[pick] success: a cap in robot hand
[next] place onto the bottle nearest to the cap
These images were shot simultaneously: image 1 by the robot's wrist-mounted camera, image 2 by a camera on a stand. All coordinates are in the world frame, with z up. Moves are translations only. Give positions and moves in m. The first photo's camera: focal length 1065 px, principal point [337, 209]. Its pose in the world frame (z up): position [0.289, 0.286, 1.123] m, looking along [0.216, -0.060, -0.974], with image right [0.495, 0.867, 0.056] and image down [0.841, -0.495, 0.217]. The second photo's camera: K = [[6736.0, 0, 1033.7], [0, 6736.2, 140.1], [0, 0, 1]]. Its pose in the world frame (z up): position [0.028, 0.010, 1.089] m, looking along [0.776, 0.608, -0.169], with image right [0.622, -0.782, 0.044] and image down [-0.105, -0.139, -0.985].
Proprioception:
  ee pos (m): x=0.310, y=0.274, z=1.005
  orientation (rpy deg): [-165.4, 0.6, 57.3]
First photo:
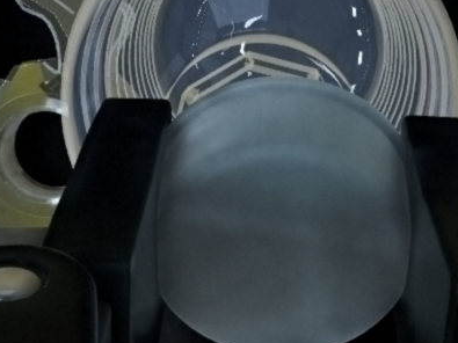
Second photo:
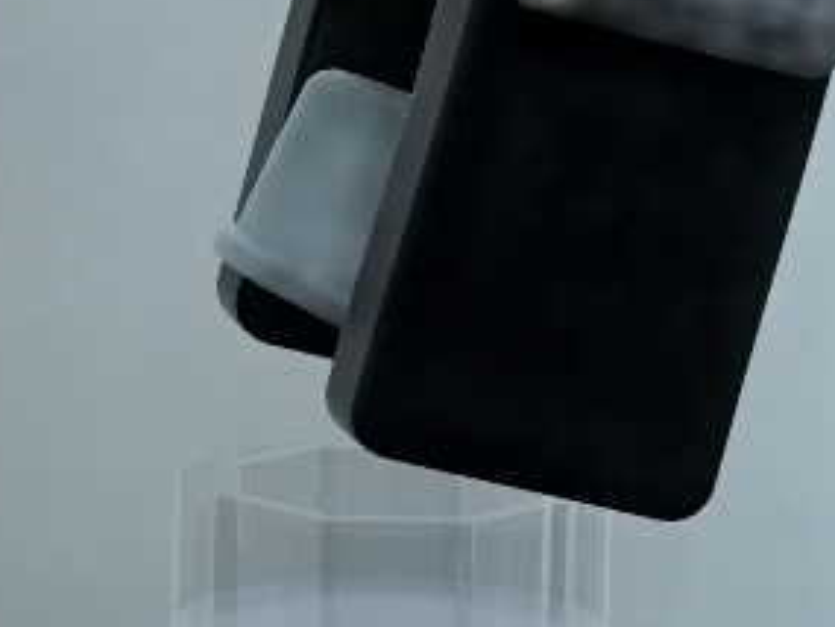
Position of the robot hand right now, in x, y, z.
x=0.310, y=0.274, z=1.005

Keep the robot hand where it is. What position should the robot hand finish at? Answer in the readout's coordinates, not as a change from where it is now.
x=0.310, y=0.274, z=1.005
